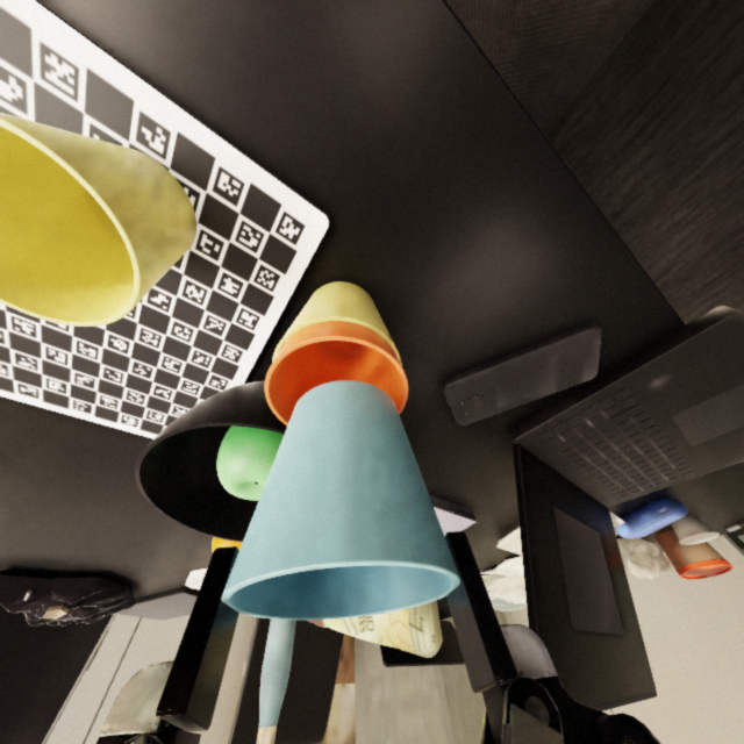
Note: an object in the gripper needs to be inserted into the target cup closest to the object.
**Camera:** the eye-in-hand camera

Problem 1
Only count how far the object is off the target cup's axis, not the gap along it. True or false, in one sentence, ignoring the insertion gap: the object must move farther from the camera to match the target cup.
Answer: False, it must not move farther from the camera.
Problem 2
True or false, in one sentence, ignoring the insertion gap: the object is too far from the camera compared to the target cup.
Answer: True, it is too far from the camera.
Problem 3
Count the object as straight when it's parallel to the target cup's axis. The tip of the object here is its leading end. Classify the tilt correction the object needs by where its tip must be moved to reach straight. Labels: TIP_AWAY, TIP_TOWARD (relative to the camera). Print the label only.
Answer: TIP_AWAY
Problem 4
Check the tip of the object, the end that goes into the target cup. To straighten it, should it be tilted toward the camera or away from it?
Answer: Away from it
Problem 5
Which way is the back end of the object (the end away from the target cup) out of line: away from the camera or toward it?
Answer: Away from the camera
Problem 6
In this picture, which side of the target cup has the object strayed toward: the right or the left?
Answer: It has strayed toward the right.
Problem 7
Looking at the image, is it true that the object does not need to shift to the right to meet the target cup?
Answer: Yes
